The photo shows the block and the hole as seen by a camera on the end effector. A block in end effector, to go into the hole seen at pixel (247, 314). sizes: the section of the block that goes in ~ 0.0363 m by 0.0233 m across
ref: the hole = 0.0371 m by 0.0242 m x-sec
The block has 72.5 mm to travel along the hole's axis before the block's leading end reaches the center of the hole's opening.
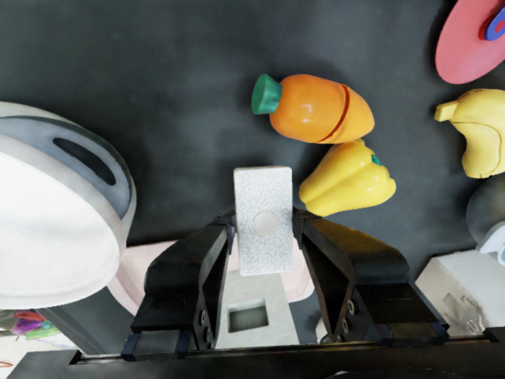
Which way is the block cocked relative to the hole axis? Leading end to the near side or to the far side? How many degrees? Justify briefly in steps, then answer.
If it were straight, the block would be seen about 33° from end-on
It's seen about 60° from end-on
Its back end leans 60 - 33 = 27° to the far side, so its leading end points to the near side
Answer: 27° to the near side
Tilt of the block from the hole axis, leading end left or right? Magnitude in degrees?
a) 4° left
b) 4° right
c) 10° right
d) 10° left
a
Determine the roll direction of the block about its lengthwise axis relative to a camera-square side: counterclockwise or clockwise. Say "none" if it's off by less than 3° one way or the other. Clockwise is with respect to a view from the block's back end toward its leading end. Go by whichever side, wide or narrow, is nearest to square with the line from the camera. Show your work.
Across its leading end, its midline runs from (240, 268) to (287, 263)
Square to the camera, that would run from (240, 266) to (288, 265)
So it's rolled about 9° counterclockwise
Answer: Counterclockwise
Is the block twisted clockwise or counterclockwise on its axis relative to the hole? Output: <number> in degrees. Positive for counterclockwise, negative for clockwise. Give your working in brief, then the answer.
Across its leading end, its midline runs from (240, 268) to (287, 263)
Matched to the hole, that would run from (240, 268) to (287, 263)
So it's rolled about 0°
Answer: 0
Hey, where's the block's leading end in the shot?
(264, 265)
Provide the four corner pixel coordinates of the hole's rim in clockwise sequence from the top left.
(226, 304), (264, 298), (269, 325), (227, 333)
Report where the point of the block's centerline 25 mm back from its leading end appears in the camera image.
(262, 233)
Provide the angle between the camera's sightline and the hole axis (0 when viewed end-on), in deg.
23
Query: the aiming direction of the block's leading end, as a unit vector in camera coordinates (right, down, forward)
[0.05, 0.99, 0.16]
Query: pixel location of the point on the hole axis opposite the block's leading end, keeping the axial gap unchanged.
(238, 270)
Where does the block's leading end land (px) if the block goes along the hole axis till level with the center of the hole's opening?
(267, 311)
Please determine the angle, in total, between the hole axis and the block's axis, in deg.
27
